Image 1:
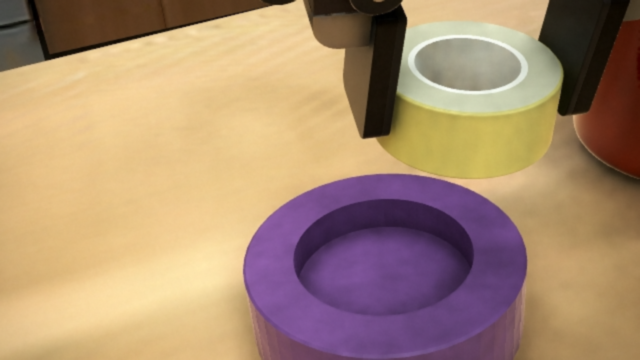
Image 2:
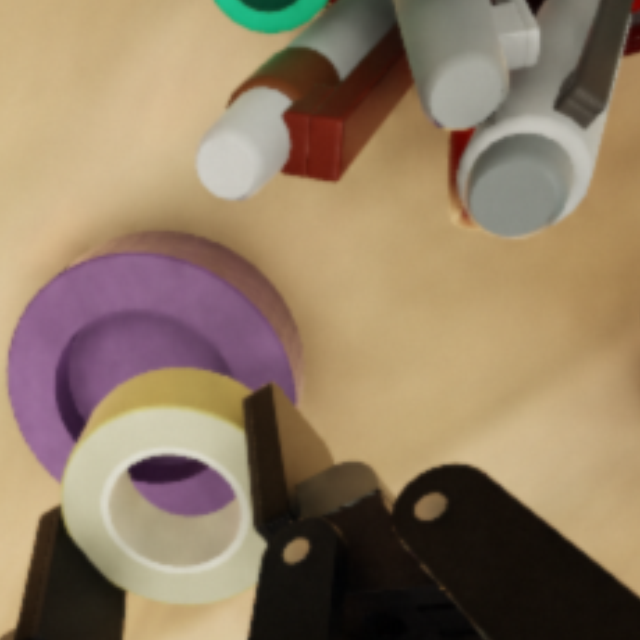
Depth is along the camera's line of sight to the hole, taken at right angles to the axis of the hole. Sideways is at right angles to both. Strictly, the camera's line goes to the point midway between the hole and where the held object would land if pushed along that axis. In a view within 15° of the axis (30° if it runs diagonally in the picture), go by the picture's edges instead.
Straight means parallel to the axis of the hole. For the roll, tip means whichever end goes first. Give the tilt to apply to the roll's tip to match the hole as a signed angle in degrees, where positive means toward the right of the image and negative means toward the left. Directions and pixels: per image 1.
+5.0°
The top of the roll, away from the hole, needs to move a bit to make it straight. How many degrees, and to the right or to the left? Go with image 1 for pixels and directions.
5.0° to the left
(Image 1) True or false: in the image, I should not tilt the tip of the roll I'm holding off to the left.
True
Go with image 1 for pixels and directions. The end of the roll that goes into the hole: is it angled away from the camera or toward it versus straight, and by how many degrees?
Away from the camera, 2.0°
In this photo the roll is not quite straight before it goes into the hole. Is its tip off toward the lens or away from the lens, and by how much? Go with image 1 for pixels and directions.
Away from the lens, 2.0°
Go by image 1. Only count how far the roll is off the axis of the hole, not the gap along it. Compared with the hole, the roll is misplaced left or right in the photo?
Right
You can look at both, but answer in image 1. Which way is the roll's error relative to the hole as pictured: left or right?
Right
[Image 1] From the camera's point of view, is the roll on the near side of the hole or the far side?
The near side.
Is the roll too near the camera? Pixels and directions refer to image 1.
Yes
